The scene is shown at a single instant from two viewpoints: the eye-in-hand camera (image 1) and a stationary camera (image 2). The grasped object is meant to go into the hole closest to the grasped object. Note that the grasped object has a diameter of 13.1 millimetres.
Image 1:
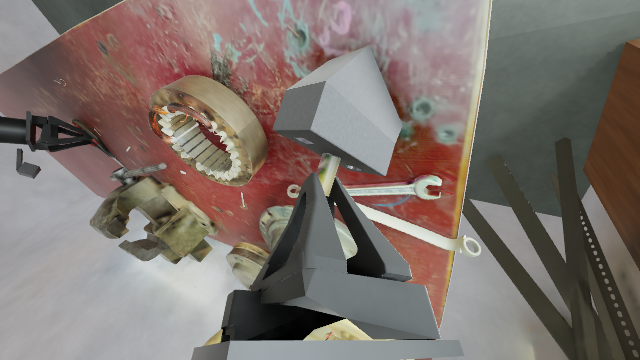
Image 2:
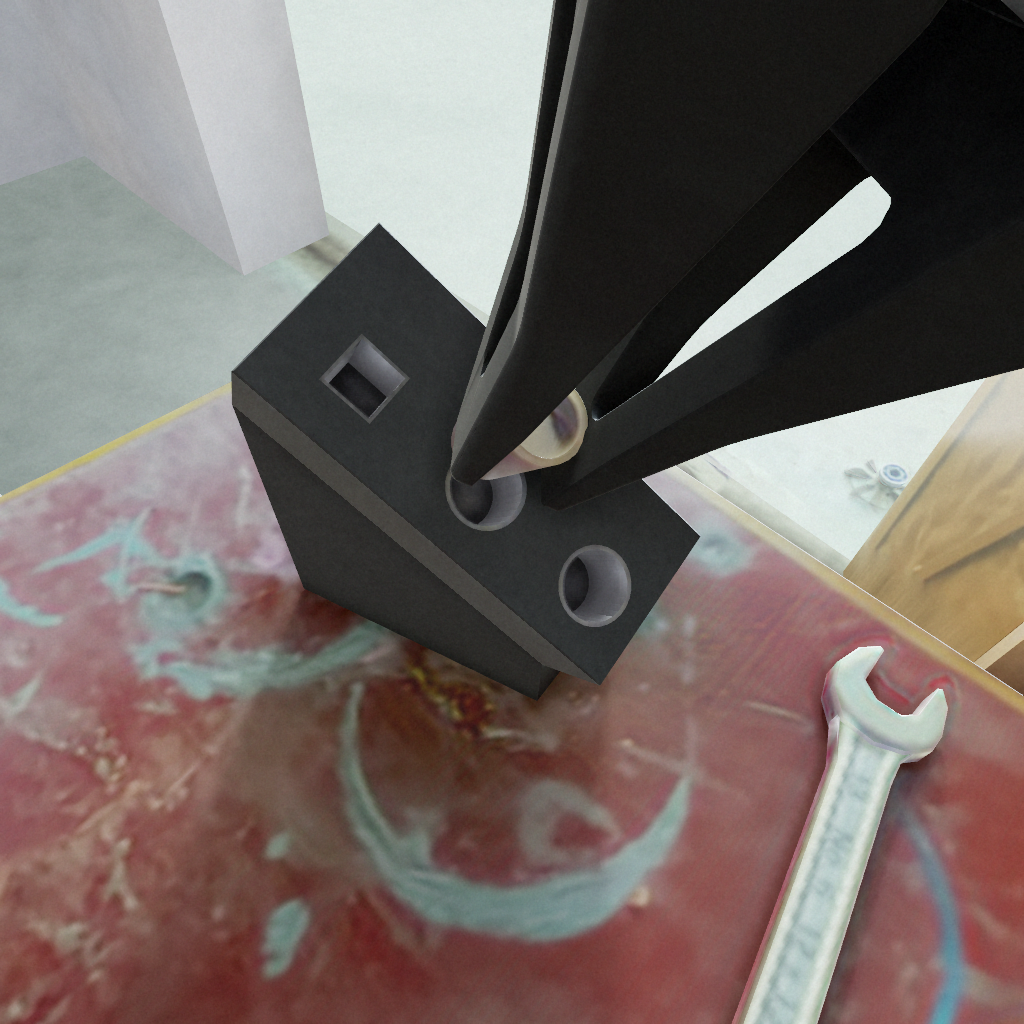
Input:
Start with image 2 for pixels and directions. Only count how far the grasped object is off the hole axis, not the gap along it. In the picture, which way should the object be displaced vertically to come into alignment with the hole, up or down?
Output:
Down
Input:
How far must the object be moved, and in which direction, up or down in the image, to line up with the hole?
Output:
7.6 mm down
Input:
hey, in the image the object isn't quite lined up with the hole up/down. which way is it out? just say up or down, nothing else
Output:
up
